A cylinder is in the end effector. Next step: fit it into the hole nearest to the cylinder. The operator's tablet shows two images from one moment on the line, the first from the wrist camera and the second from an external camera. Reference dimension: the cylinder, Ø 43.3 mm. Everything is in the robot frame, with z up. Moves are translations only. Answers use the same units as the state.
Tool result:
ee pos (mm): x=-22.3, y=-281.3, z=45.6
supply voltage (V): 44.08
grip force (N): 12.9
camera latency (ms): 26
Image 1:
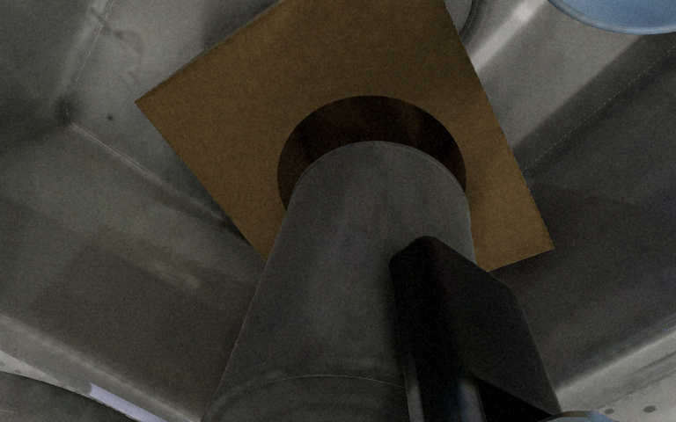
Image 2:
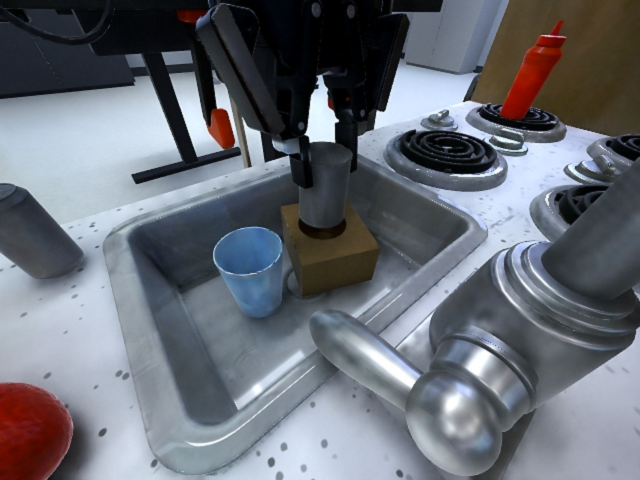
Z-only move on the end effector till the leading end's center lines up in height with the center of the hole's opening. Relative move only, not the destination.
x=0.0, y=0.0, z=-5.8
